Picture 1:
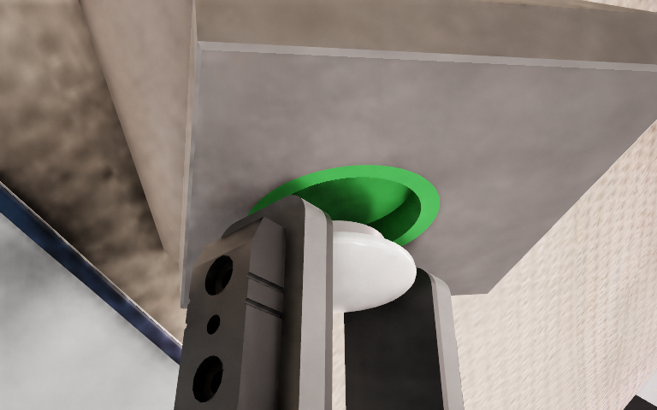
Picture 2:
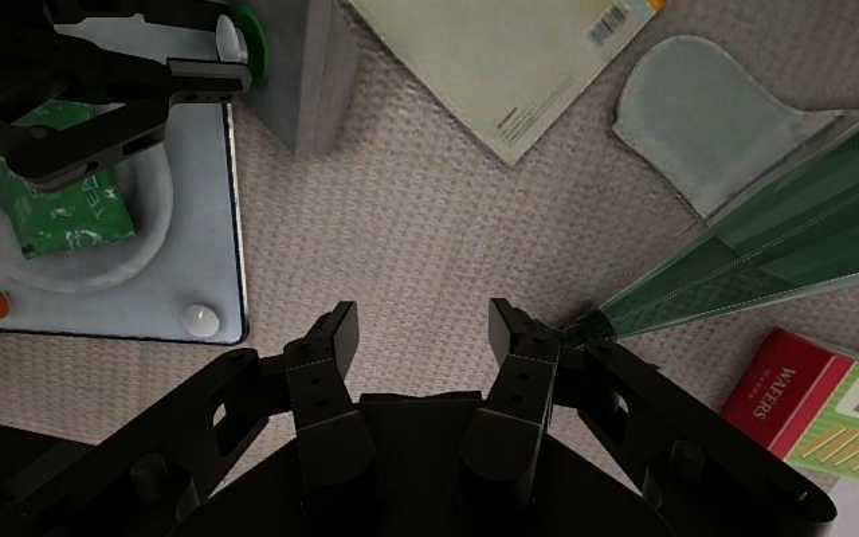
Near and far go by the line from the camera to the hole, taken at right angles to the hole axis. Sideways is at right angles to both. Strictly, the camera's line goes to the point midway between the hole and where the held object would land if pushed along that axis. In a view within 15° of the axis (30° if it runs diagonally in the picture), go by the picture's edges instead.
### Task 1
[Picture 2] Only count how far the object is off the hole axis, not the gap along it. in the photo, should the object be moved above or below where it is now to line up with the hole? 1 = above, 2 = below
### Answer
1
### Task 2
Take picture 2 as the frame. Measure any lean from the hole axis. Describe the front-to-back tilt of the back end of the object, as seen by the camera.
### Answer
Leaning away from the camera
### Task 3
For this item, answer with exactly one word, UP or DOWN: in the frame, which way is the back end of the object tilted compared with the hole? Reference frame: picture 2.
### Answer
UP
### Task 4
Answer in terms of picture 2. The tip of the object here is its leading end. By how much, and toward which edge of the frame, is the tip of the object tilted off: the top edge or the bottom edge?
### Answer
4° toward the bottom edge
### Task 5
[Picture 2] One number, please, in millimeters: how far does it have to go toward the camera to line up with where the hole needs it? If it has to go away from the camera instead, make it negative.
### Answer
+2 mm
